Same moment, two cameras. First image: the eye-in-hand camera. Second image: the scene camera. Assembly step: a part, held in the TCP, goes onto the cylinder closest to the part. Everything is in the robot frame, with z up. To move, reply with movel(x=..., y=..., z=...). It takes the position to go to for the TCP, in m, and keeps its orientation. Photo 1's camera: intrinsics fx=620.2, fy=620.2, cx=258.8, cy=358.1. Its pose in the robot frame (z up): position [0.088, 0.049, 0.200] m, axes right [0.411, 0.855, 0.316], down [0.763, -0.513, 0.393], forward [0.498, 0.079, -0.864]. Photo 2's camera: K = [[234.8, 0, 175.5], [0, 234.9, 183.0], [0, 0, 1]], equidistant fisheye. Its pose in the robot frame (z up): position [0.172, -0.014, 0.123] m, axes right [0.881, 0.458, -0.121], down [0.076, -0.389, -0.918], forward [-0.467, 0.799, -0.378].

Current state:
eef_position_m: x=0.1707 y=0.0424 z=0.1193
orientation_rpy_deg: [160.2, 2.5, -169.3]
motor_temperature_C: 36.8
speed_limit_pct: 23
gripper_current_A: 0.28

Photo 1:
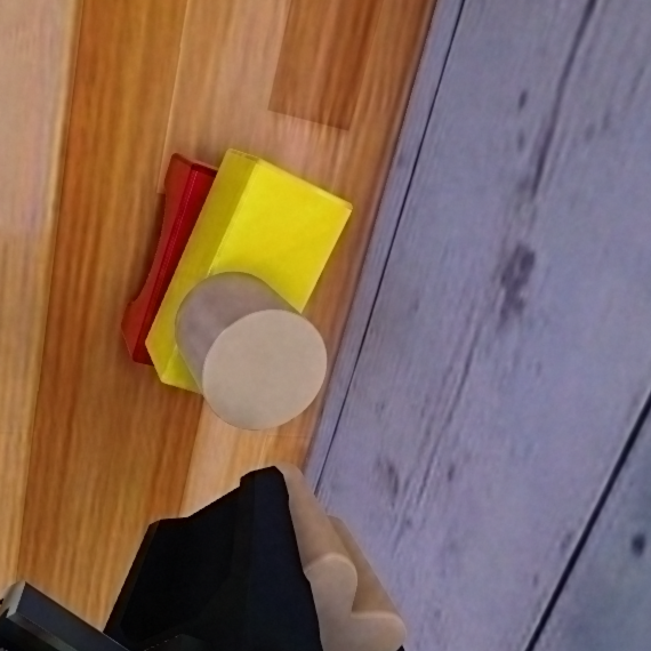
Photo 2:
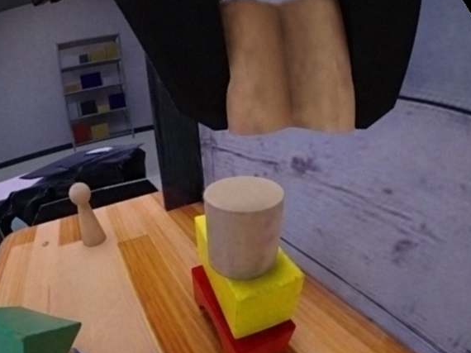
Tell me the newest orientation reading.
[160.2, 2.5, -169.3]
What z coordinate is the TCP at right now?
0.1193 m
